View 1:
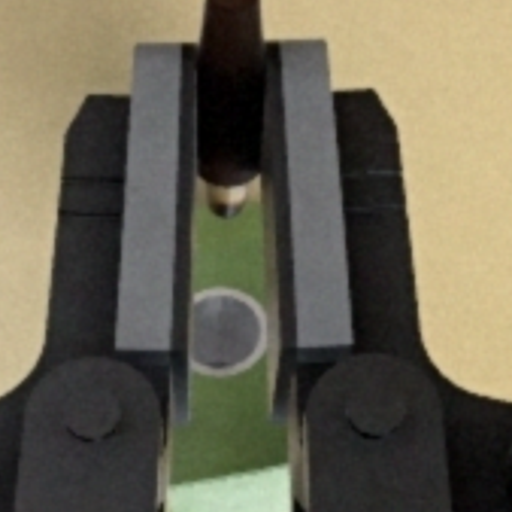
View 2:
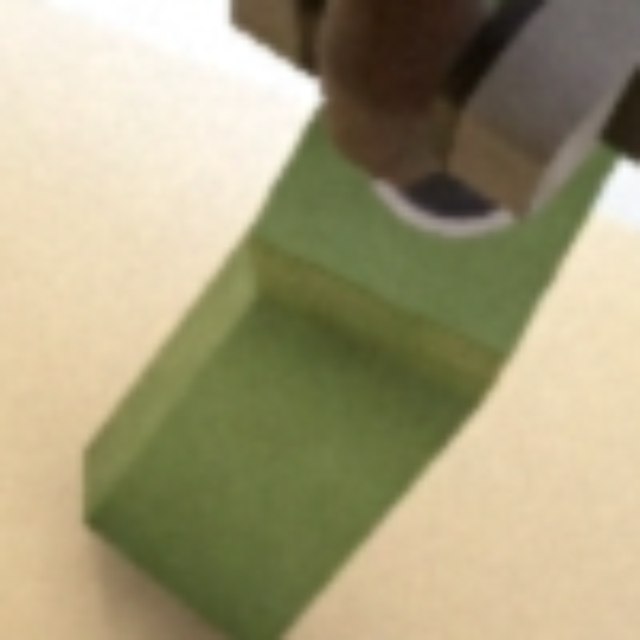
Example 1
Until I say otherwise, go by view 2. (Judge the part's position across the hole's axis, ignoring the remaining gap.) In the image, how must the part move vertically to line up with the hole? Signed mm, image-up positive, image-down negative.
+5.4 mm
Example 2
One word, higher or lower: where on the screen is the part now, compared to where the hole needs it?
lower
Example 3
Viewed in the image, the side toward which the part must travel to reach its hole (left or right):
Right
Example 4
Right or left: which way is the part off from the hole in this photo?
It's off to the left.
